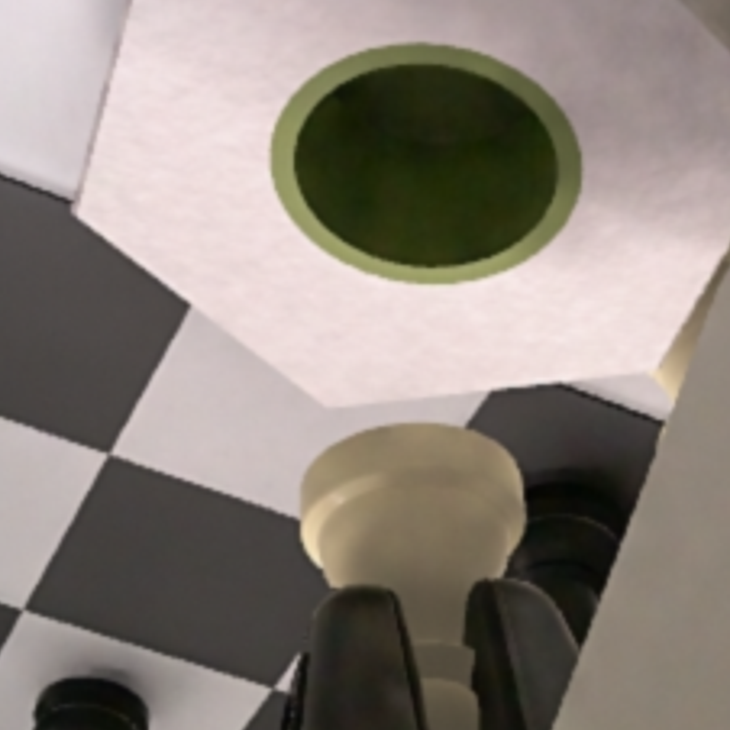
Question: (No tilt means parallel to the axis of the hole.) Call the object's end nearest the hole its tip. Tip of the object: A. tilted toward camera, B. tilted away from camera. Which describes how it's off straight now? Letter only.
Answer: A
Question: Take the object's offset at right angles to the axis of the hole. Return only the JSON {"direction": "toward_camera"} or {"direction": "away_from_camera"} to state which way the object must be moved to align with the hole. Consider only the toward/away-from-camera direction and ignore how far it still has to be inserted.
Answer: {"direction": "toward_camera"}
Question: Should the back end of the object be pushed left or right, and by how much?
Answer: Left, 7°
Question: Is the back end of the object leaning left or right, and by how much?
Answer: Right, 7°
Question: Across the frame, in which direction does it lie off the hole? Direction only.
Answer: right
